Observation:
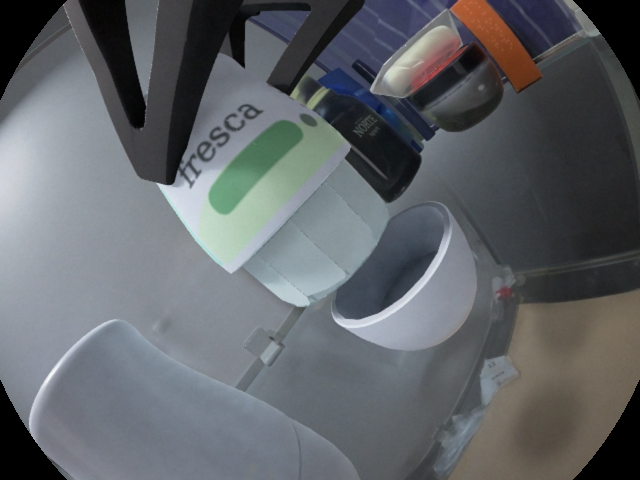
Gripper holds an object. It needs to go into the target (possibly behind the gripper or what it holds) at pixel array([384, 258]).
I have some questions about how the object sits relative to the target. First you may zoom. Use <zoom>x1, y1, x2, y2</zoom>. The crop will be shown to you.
<zoom>170, 0, 530, 360</zoom>
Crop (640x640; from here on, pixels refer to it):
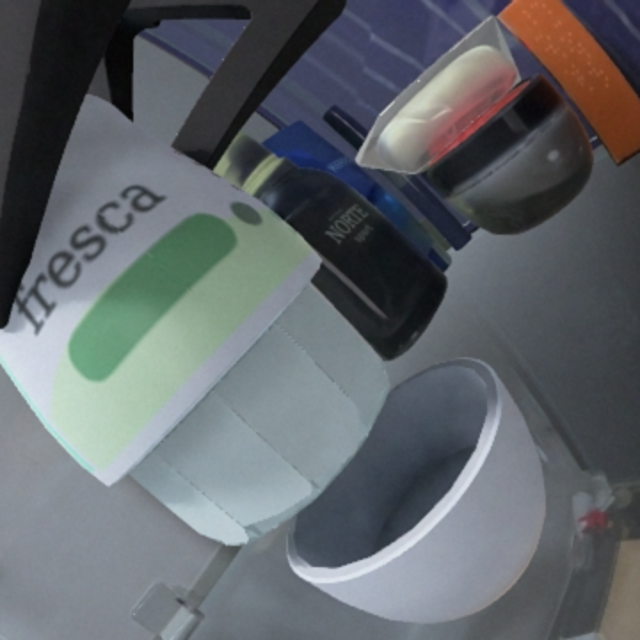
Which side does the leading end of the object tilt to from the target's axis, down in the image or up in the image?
Down
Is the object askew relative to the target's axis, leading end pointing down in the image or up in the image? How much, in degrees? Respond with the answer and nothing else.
Down, 2°
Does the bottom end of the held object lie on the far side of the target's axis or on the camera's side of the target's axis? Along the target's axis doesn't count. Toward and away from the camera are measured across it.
Far side
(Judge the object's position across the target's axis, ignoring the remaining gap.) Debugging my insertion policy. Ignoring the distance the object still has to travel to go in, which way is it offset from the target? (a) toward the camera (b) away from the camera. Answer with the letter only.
b
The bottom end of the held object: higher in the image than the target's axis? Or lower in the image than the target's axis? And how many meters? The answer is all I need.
Lower, 0.010 m
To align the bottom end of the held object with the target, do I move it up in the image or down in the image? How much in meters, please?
Up, 0.010 m
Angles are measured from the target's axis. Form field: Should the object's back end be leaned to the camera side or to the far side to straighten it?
The back end should be leaned 3° to the far side.
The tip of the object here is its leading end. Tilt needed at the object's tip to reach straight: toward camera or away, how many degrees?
Toward, 3°
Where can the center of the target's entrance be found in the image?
[381, 458]
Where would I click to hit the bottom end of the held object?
[293, 448]
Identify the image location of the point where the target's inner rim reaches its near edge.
[441, 501]
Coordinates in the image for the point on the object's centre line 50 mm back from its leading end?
[96, 261]
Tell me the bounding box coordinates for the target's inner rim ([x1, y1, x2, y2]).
[293, 365, 487, 568]
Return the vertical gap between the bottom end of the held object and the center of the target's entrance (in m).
0.013 m
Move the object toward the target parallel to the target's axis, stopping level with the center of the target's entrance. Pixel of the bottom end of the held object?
[343, 491]
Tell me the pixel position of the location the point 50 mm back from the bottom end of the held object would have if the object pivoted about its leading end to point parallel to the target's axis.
[92, 272]
